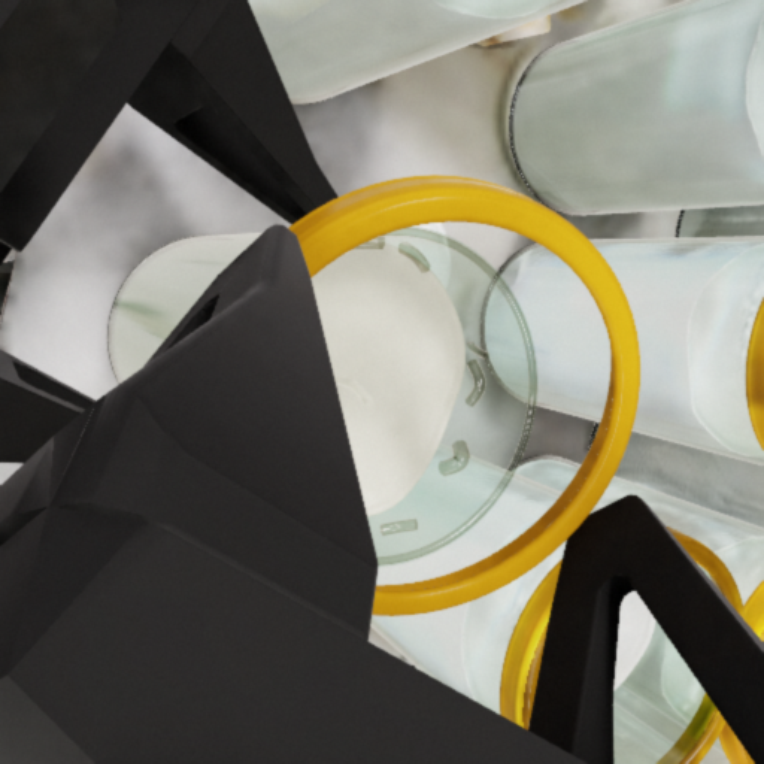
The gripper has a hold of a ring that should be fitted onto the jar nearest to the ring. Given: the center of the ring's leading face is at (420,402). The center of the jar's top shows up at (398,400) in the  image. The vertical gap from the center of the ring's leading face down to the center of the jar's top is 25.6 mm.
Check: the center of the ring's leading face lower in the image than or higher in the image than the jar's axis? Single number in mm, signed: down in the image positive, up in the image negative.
-1.0
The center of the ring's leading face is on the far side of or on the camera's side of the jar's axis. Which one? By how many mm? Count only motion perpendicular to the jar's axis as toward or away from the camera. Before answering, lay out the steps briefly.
Leading end at (420,402), jar at (398,400)
Gap along the axis ≈ 25.6 mm
Pushed straight on, it lands at (357,381)
Its miss has a component of 44.5 px towards the camera
Scale that way ≈ 4.46 px/mm
Offset = 44.5 / 4.46 = 10.0 mm
So: 10.0 mm to the camera's side
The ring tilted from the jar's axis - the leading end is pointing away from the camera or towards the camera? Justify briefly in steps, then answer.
Leading end at (420,402)
10 mm back along its center line: (441,426)
If it were straight, that would be at (450,412)
The difference has a component of 3.4 px towards the camera
At about 5.33 px/mm, that's 3.4 / 5.33 = 0.6 mm
Its rear end leans asin(0.6 / 10) = 3° that way, so its leading end points away from the camera
So: away
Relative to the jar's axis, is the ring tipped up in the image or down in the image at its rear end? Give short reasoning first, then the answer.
Leading end at (420,402)
10 mm back along its center line: (441,426)
If it were straight, that would be at (450,412)
The difference has a component of 16.2 px down in the image
At about 6.28 px/mm, that's 16.2 / 6.28 = 2.6 mm
Its rear end leans asin(2.6 / 10) = 15° that way, so its leading end points up in the image
So: down
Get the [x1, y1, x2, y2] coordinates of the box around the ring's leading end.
[194, 175, 618, 593]
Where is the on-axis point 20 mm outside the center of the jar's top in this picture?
(449,417)
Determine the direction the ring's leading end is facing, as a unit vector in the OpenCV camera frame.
[-0.29, -0.36, 0.89]
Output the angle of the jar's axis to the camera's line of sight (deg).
29
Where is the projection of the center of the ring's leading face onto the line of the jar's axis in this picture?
(465,423)
